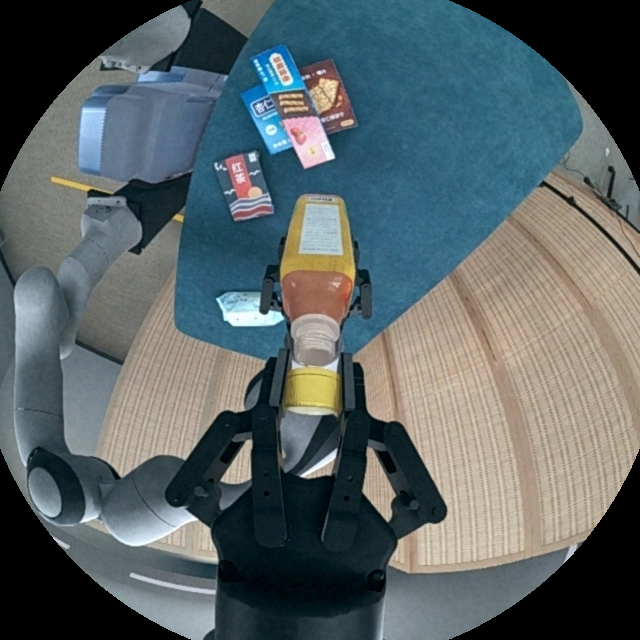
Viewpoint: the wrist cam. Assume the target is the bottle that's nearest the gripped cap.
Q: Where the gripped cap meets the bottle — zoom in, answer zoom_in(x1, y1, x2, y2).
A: zoom_in(280, 320, 390, 430)
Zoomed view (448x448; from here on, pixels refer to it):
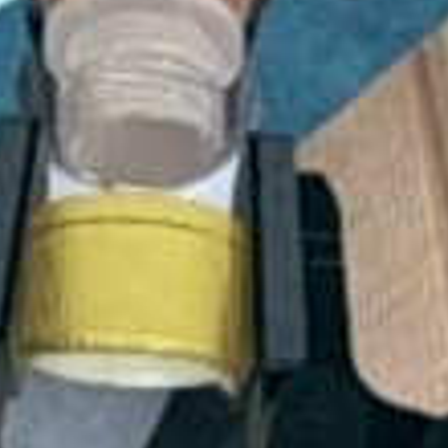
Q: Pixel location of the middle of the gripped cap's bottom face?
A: x=138, y=226
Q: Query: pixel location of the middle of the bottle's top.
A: x=139, y=154
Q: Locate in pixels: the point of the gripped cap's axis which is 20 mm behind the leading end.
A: x=129, y=361
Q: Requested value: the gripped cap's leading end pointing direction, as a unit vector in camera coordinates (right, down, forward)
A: [0.05, -0.85, 0.53]
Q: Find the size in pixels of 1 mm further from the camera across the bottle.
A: 3.2
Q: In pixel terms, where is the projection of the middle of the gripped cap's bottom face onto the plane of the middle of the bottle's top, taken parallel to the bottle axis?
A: x=140, y=146
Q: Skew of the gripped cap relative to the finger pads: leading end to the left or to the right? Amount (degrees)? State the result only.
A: 0.0°
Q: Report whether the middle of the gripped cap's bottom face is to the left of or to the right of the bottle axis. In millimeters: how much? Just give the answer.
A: 0 mm
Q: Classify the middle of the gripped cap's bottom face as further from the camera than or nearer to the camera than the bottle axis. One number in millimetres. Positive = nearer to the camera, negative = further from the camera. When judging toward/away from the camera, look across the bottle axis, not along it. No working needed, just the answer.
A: 3
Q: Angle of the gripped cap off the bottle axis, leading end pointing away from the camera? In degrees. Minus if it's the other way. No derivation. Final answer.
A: -7.6
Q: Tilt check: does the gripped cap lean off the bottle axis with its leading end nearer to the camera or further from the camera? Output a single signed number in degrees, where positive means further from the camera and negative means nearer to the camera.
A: -7.6
